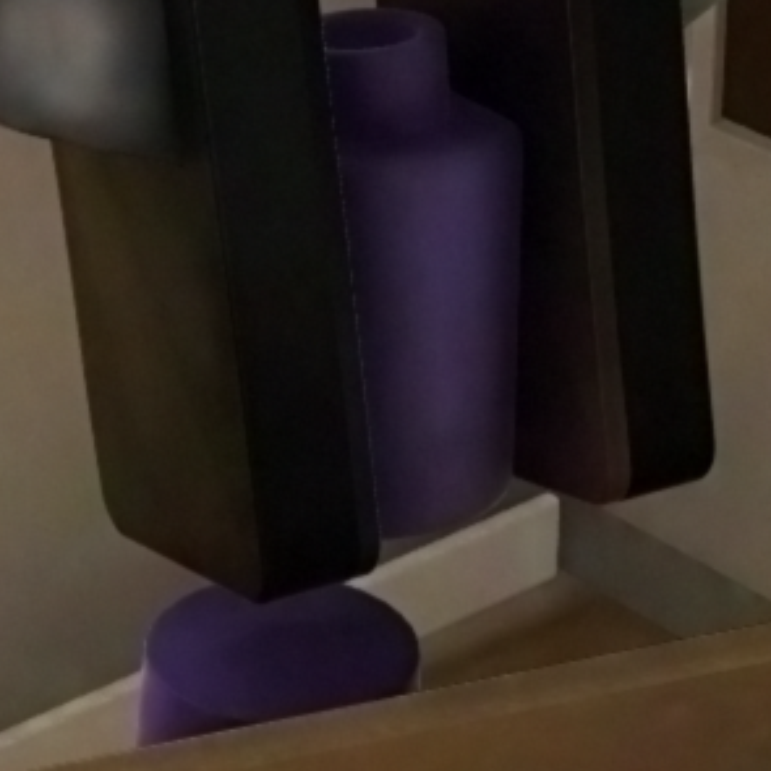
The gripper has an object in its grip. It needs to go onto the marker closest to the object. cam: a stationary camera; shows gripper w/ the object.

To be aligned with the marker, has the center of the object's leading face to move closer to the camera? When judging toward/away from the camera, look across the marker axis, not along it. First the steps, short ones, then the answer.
Leading end at (372, 487), marker at (282, 645)
Gap along the axis ≈ 7.4 mm
Pushed straight on, it lands at (366, 599)
Its miss has a component of 49.5 px farther from the camera
Scale that way ≈ 9.54 px/mm
Offset = 49.5 / 9.54 = 5.2 mm
=> yes

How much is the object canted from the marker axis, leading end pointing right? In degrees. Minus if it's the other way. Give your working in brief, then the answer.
Leading end at (372, 487)
20 mm back along its center line: (359, 142)
If it were straight, that would be at (390, 159)
The difference has a component of 30.8 px left
At about 18.94 px/mm, that's 30.8 / 18.94 = 1.6 mm
Its upper end leans asin(1.6 / 20) = 5° that way, so its leading end points right
=> 5

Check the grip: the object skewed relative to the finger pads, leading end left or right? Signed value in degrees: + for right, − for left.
0

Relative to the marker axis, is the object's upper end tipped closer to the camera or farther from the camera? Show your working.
If it were straight, the object would be seen about 59° from end-on
It's seen about 66° from end-on
Its upper end leans 66 - 59 = 7° farther from the camera, so its leading end points closer to the camera
=> farther

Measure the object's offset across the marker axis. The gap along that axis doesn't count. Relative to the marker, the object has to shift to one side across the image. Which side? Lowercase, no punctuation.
left

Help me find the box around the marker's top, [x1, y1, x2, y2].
[145, 571, 422, 722]

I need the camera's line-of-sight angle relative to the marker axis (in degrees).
57

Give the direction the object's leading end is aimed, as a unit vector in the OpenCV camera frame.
[0.09, 0.86, 0.50]

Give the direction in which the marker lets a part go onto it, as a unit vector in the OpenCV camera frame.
[0.02, 0.79, 0.61]

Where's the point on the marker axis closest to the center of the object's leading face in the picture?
(286, 533)
